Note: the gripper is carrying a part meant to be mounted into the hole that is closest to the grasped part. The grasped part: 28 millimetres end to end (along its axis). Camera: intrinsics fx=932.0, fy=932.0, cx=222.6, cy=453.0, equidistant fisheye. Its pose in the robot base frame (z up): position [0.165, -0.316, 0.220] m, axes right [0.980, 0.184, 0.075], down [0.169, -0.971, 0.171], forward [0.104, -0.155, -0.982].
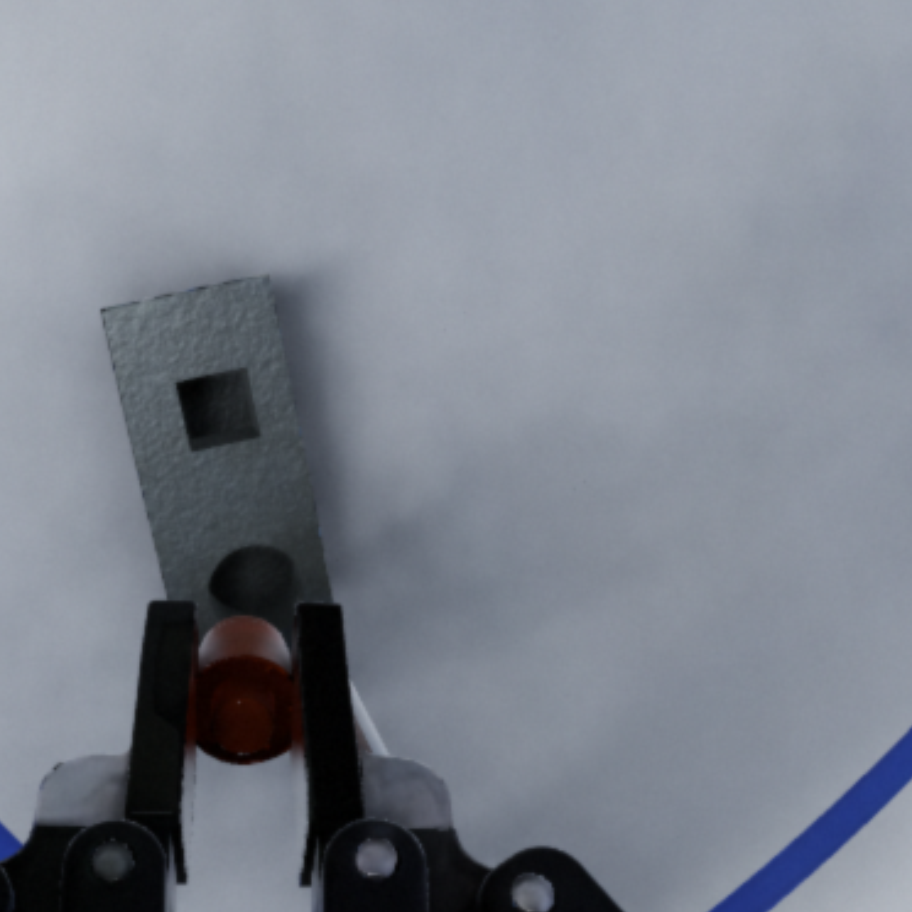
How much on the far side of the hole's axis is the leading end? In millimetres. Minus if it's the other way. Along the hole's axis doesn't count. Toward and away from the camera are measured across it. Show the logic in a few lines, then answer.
Leading end at (243, 655), hole at (257, 591)
Gap along the axis ≈ 42.0 mm
Pushed straight in, it lands at (224, 581)
Its miss has a component of 19.5 px toward the camera
Scale that way ≈ 4.4 px/mm
Offset = 19.5 / 4.4 = 4.4 mm
=> -4.4
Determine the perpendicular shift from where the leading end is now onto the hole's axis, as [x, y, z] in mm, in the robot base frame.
[7.4, -1.2, 0.0]
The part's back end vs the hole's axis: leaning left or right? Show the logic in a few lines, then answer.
Leading end at (243, 655)
20 mm back along its center line: (243, 704)
If it were straight, that would be at (256, 705)
The difference has a component of 12.1 px left
At about 6.63 px/mm, that's 12.1 / 6.63 = 1.8 mm
Its back end leans asin(1.8 / 20) = 5° that way, so its leading end points right
=> Left
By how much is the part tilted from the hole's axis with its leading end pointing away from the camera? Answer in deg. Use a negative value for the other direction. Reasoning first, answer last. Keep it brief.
If it were straight, the part would be seen about 23° from end-on
It's seen about 22° from end-on
Its back end leans 23 - 22 = 1° toward the camera, so its leading end points away from the camera
=> 1
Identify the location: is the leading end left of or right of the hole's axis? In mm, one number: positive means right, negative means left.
-6.1
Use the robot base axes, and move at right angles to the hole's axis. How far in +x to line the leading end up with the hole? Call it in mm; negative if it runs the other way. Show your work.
Move right ≈ 6.1 mm, along [0.89, 0.45, 0.00]
Move away from the camera ≈ 4.4 mm, along [0.45, -0.89, 0.00]
x: 6.1 × 0.89 + 4.4 × 0.45 = 7.4 mm
=> 7.4
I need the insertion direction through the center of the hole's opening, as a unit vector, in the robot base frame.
[0.00, 0.00, -1.00]
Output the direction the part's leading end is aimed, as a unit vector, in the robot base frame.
[0.10, 0.01, -1.00]
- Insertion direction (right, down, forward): [-0.07, -0.17, 0.98]
